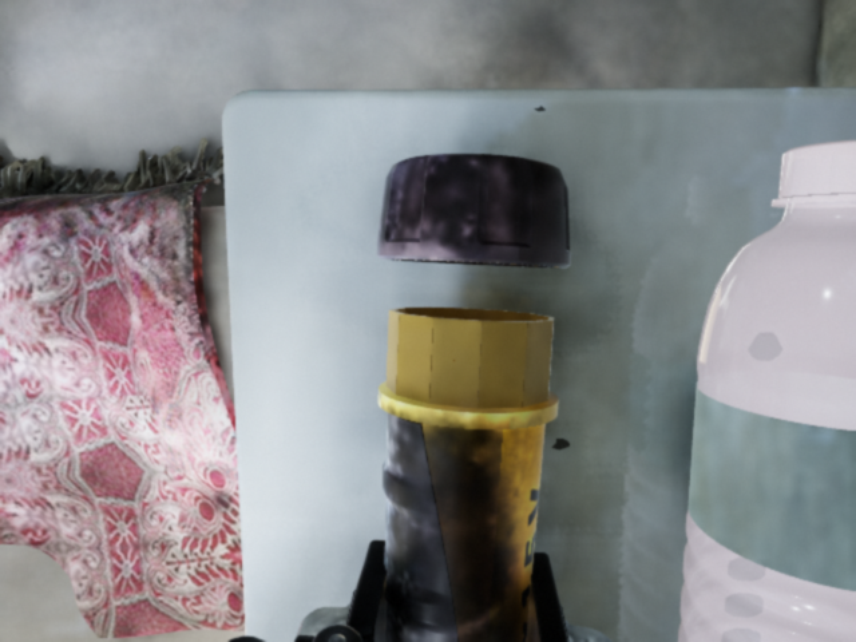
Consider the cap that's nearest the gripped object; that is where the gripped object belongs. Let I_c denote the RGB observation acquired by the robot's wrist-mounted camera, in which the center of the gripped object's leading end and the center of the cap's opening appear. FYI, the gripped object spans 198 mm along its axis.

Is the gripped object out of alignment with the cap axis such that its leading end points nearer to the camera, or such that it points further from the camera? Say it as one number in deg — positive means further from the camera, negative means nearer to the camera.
0

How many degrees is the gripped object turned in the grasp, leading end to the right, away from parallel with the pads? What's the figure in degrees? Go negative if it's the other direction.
1
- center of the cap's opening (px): [472, 263]
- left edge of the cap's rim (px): [385, 259]
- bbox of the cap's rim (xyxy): [386, 259, 560, 267]
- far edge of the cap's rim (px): [472, 264]
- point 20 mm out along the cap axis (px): [468, 336]
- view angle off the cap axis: 89°
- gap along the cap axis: 13.8 mm
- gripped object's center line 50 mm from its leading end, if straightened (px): [462, 487]
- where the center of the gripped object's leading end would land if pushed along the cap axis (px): [474, 263]
